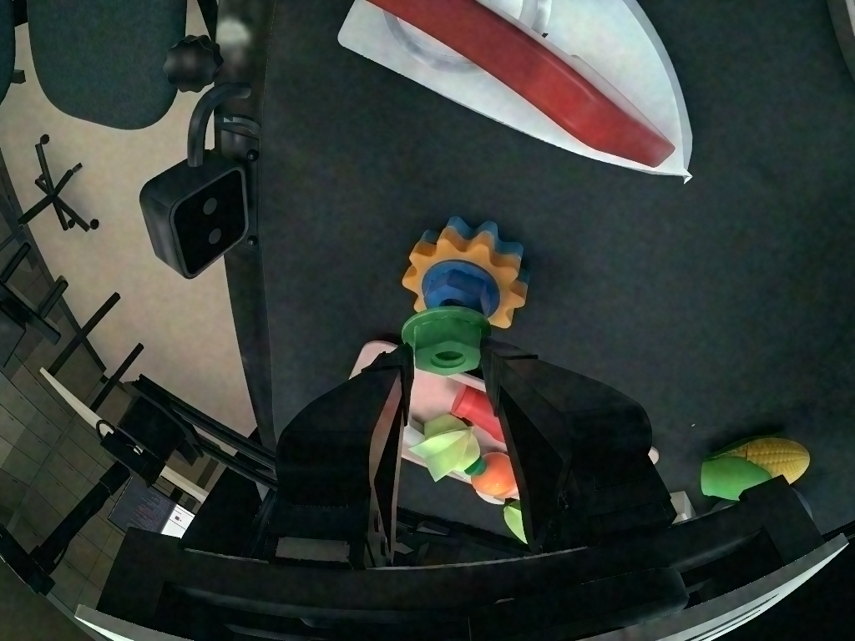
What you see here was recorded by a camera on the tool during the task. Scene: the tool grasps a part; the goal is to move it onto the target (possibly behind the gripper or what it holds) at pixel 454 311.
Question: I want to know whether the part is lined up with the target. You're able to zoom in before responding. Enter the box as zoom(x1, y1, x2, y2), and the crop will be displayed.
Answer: zoom(370, 250, 510, 390)
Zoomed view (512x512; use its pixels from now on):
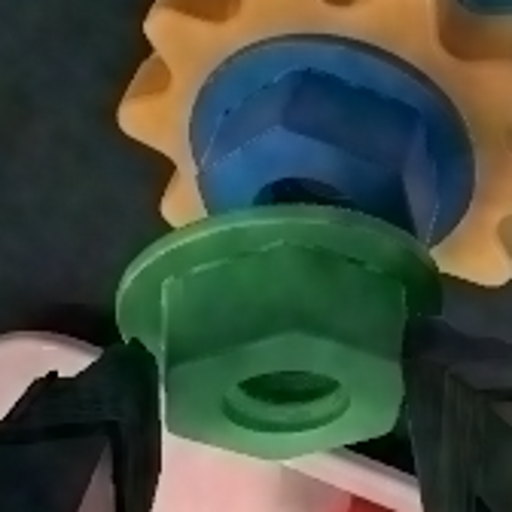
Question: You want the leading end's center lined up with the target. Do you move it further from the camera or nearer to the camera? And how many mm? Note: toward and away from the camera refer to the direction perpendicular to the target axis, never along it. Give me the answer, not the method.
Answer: 0.4 mm further
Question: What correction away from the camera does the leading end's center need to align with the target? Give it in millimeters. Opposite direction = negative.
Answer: 0.4
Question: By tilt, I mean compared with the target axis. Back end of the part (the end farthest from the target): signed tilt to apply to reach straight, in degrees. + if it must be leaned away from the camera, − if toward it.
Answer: -6°
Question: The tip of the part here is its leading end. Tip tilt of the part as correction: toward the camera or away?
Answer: As correction, the tip should be tilted 6° away from the camera.
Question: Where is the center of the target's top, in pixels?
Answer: (307, 223)
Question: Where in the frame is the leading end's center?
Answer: (279, 298)
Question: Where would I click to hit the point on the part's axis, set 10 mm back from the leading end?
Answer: (284, 382)
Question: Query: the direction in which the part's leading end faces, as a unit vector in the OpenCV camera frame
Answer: [-0.02, -0.82, 0.56]
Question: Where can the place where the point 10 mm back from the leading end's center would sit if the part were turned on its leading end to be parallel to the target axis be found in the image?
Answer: (254, 369)
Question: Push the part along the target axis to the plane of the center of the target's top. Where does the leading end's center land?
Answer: (308, 220)
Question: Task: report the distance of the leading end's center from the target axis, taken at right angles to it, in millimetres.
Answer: 0.4
